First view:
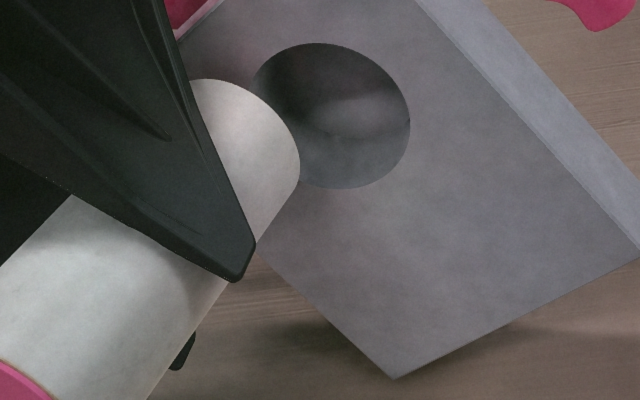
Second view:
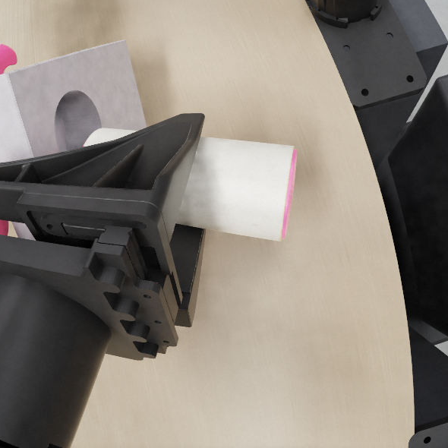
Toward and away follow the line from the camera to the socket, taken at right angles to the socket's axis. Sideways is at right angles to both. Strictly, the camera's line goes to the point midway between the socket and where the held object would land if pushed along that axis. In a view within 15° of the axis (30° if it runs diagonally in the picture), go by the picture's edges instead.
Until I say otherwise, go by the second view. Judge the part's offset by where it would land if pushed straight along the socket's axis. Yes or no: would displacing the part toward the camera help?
No
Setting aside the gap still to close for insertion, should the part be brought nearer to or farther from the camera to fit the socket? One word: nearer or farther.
farther
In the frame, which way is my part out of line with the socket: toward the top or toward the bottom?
bottom
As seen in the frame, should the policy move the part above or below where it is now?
Above
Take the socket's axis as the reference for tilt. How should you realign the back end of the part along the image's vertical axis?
Tilt it up
